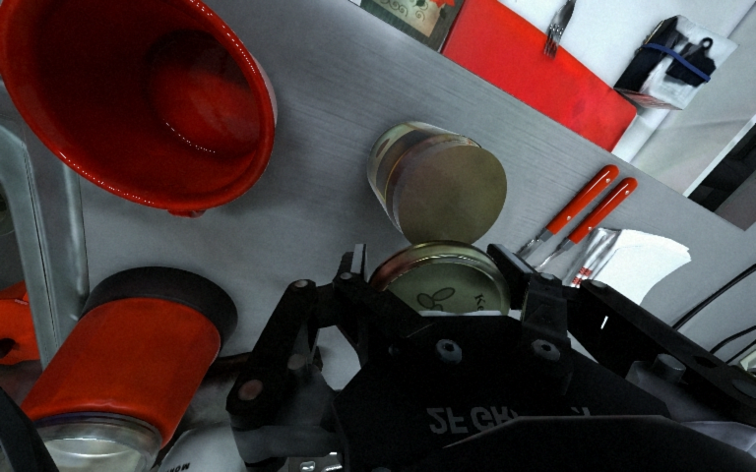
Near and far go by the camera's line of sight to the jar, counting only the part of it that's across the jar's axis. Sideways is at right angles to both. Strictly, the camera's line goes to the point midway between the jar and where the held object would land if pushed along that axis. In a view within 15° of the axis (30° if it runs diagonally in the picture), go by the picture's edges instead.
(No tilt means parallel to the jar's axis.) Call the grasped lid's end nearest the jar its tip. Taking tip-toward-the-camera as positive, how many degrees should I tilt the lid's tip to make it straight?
8 degrees

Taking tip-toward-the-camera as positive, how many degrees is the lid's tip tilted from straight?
-8 degrees

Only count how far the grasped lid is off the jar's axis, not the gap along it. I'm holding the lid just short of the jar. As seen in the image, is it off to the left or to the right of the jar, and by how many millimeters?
To the left, 41 mm

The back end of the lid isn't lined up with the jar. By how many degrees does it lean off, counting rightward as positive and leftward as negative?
-8°

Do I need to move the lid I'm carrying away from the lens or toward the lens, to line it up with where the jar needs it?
I need to move it toward the lens.

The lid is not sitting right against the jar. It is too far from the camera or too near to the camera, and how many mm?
Too far from the camera, by 19 mm.
